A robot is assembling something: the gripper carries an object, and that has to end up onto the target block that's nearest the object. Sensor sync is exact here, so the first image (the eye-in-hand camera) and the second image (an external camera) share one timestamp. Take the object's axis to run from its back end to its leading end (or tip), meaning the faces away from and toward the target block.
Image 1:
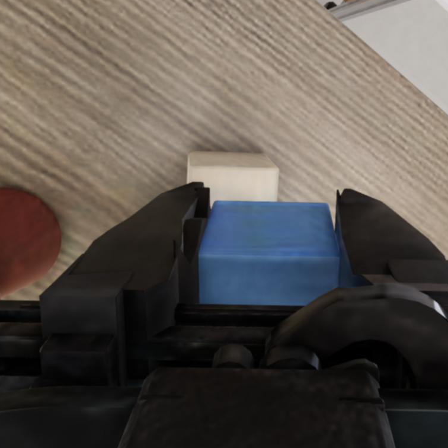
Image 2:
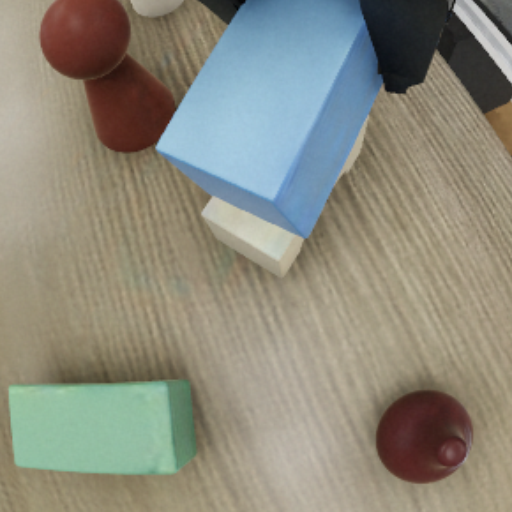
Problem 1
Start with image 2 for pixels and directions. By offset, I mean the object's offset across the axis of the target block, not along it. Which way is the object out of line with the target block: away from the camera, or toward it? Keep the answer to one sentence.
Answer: It is out of line toward the camera.

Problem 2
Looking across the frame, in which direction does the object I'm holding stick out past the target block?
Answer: To the right.

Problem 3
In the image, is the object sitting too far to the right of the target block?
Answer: Yes

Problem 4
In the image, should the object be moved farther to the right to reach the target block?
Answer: No

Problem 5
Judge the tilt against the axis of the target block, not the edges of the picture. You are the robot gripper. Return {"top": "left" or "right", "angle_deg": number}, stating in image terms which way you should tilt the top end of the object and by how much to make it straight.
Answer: {"top": "right", "angle_deg": 14}

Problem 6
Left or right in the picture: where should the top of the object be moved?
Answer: Right

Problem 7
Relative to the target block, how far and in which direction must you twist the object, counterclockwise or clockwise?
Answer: Twist it 3° clockwise.

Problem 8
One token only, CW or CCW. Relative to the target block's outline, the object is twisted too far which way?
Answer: CCW

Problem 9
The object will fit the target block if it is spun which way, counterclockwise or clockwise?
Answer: clockwise
